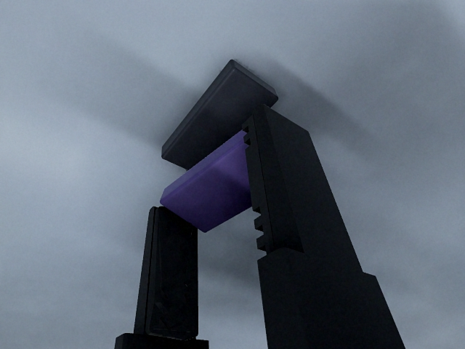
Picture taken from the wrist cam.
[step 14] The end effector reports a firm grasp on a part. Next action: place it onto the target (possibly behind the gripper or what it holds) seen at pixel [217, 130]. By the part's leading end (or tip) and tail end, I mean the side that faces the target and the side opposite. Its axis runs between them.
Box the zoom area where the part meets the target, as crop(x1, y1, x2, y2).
crop(120, 10, 400, 290)
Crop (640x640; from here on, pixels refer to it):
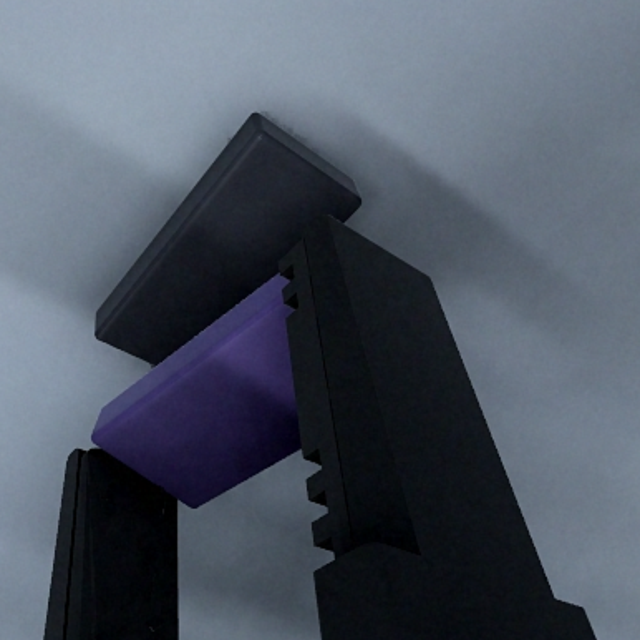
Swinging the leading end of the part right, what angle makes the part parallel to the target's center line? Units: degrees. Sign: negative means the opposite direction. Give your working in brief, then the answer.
Leading end at (252, 375)
10 mm back along its center line: (242, 431)
If it were straight, that would be at (262, 432)
The difference has a component of 19.4 px left
At about 8.14 px/mm, that's 19.4 / 8.14 = 2.4 mm
Its tail end leans asin(2.4 / 10) = 14° that way, so its leading end points right
Final answer: -14
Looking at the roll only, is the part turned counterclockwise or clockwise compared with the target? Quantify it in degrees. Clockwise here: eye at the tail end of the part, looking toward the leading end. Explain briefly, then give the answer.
Across its leading end, its midline runs from (197, 331) to (303, 416)
Matched to the target, that would run from (192, 335) to (308, 412)
So it's rolled about 6° clockwise
Final answer: Clockwise, 6°
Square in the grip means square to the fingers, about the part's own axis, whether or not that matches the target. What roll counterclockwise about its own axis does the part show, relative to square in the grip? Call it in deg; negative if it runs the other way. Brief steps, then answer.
Across its leading end, its midline runs from (197, 331) to (303, 416)
Square in the fingers, that would run from (192, 335) to (308, 413)
So it's rolled about 6° clockwise
Final answer: -6
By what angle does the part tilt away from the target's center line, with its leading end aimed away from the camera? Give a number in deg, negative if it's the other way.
+3
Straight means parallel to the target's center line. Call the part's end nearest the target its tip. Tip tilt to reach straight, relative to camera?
3° toward the camera.
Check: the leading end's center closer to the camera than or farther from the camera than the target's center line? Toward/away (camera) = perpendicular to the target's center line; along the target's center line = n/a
Farther
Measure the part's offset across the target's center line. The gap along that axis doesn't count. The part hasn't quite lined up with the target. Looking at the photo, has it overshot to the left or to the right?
It has overshot to the right.
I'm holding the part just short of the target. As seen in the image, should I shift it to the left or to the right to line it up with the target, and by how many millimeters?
To the left, 2.0 mm
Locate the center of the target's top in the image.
(222, 275)
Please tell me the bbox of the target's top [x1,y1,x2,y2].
[90, 128, 368, 386]
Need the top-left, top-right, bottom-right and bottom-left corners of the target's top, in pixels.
(259, 128), (368, 203), (194, 386), (90, 340)
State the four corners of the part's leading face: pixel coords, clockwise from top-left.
(99, 406), (323, 235), (431, 339), (201, 477)
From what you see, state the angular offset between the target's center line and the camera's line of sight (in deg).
37°
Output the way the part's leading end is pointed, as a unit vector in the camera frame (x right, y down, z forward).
[0.12, -0.68, 0.72]
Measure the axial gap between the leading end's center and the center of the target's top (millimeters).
21.0 mm
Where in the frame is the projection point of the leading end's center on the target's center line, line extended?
(236, 372)
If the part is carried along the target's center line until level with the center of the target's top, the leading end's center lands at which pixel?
(236, 278)
